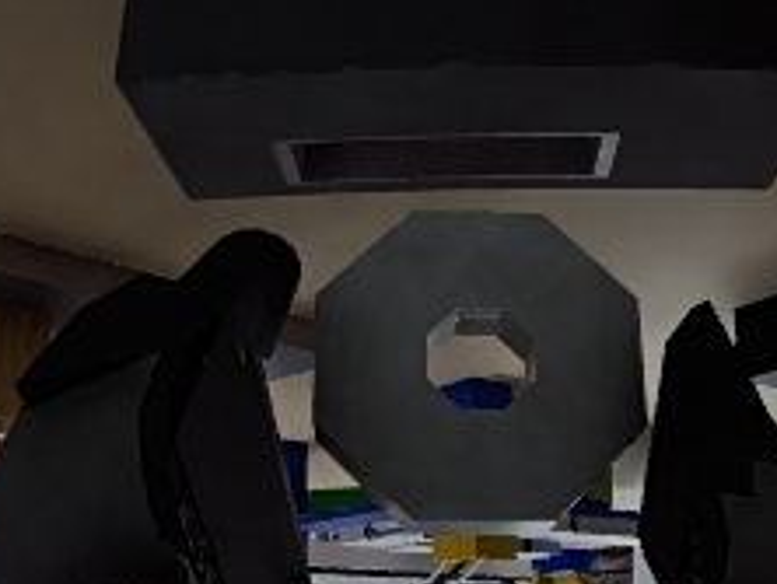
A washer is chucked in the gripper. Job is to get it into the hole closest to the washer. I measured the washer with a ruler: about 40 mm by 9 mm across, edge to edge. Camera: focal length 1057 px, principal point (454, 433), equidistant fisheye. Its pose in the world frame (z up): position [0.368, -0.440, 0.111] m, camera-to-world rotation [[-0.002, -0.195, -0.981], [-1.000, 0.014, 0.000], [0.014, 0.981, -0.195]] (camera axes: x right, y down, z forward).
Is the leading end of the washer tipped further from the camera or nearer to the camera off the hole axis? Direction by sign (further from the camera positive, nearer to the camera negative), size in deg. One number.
5
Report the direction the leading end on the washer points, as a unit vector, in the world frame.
[-0.09, 0.00, -1.00]
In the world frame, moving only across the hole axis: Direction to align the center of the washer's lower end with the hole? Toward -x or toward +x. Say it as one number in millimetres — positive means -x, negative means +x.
10
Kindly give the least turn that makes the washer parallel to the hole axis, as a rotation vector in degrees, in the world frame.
[0, -5, 0]
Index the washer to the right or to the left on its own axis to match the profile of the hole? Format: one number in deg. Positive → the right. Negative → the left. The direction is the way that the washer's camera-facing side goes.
-5
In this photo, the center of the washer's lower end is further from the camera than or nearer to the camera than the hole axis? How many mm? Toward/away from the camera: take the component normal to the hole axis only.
10 mm nearer
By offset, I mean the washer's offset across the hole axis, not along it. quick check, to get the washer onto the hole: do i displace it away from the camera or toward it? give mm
away from the camera, 10 mm
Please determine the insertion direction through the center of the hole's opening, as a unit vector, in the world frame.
[0.00, 0.00, -1.00]
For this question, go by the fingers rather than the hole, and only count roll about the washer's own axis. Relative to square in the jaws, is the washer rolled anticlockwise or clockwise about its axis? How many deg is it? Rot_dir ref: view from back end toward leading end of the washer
6° clockwise
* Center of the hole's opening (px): (445, 158)
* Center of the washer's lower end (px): (474, 226)
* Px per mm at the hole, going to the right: 6.9
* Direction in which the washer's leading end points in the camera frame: [-0.01, -0.96, 0.28]
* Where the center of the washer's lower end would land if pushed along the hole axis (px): (472, 124)
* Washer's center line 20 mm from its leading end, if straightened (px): (477, 374)
